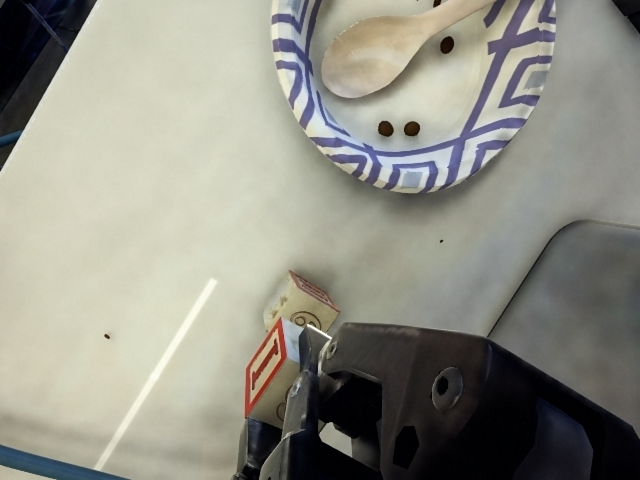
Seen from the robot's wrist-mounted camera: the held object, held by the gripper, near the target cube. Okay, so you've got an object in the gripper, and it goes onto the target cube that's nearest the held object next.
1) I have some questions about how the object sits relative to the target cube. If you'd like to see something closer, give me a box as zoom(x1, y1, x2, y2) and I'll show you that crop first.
zoom(200, 250, 380, 430)
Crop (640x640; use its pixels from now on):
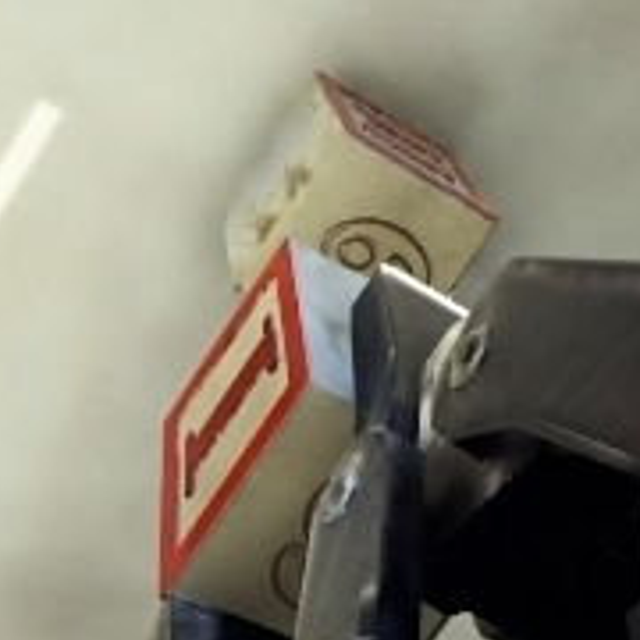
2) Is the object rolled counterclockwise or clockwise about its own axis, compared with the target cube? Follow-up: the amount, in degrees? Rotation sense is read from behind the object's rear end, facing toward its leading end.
Counterclockwise, 1.6°
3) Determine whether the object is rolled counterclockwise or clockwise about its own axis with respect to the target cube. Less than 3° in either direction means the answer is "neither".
neither
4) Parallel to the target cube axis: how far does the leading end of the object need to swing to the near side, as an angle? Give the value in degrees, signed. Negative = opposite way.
-4.0
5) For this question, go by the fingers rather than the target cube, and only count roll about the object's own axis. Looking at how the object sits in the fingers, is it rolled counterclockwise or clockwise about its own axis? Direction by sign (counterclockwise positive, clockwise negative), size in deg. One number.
-1.7
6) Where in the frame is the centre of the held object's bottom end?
(325, 377)
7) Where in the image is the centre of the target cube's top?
(370, 256)
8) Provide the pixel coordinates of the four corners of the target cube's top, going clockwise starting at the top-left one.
(345, 127), (503, 222), (395, 377), (232, 290)
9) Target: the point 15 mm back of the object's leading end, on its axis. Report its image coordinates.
(341, 453)
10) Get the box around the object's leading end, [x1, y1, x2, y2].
[158, 233, 486, 509]
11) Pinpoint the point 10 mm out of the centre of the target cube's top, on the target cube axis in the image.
(382, 285)
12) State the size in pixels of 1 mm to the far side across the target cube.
5.9
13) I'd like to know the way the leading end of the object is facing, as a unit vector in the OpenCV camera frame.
[-0.19, -0.28, 0.94]
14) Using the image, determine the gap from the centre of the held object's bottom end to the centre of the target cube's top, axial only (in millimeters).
33.0 mm
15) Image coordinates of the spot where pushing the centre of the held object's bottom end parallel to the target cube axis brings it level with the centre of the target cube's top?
(296, 264)
